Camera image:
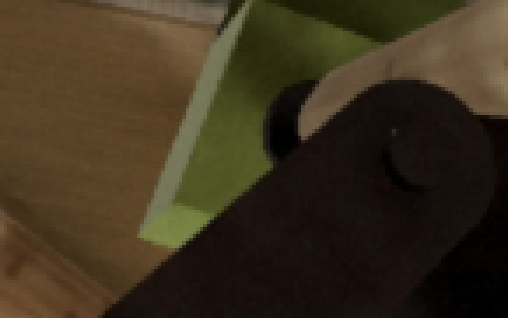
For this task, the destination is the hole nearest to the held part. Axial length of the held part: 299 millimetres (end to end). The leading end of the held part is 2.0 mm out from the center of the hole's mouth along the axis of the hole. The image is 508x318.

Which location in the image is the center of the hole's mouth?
[327, 136]
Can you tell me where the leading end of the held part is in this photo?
[338, 125]
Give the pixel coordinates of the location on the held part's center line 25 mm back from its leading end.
[372, 112]
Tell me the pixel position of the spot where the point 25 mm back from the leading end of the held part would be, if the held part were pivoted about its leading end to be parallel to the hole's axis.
[374, 96]
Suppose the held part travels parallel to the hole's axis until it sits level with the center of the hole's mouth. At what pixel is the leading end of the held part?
[335, 128]
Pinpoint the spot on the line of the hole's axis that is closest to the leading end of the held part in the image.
[330, 134]
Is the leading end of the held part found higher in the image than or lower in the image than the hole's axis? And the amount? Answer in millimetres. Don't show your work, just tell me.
2 mm higher
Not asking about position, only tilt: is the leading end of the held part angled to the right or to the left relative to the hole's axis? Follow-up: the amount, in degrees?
0 degrees
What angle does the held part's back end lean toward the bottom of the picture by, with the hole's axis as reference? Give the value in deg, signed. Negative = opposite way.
7
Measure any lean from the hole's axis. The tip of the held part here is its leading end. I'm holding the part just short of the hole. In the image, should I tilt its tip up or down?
Down
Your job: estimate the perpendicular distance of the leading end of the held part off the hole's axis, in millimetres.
2
